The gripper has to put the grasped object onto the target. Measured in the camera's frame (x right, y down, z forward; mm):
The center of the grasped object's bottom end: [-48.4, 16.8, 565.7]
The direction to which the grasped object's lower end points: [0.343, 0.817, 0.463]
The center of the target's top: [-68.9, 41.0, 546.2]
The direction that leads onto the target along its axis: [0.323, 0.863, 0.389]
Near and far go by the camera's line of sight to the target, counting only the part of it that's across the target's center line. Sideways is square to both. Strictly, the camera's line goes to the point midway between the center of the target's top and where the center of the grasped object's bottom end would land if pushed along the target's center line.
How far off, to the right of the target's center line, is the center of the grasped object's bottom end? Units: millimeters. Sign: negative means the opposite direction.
30.5

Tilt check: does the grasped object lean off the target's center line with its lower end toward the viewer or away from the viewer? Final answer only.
away

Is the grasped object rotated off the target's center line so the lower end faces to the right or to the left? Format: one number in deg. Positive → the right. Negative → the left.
3

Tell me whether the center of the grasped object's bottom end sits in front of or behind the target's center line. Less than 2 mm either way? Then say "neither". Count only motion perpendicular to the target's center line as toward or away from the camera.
behind
